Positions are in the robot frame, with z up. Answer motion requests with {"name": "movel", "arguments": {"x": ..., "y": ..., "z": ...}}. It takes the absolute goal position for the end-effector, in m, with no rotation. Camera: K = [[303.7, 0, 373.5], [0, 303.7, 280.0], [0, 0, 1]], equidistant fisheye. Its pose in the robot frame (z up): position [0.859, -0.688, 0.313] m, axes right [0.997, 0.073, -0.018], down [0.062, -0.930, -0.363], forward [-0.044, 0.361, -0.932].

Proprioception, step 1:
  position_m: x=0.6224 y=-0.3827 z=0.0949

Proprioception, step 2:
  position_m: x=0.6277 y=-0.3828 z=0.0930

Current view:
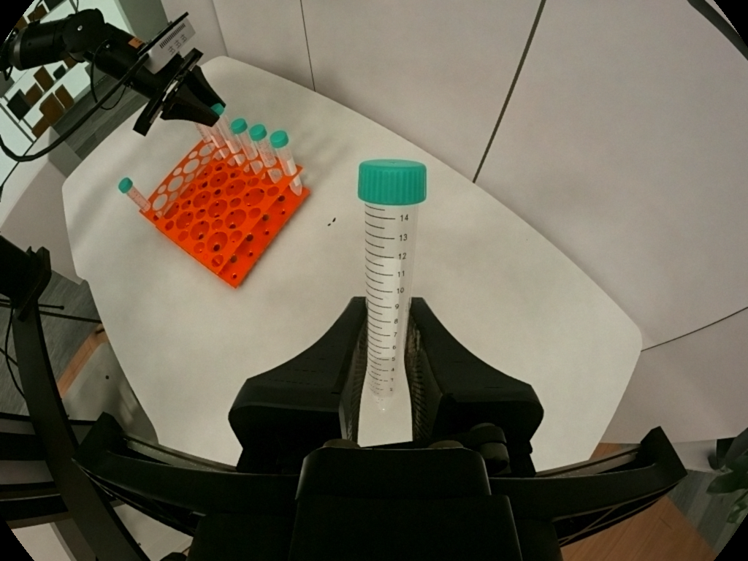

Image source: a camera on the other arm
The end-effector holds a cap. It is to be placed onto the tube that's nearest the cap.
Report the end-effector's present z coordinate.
0.0930
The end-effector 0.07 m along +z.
{"name": "movel", "arguments": {"x": 0.6277, "y": -0.3828, "z": 0.1630}}
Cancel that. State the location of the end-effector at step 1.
x=0.6224 y=-0.3827 z=0.0949
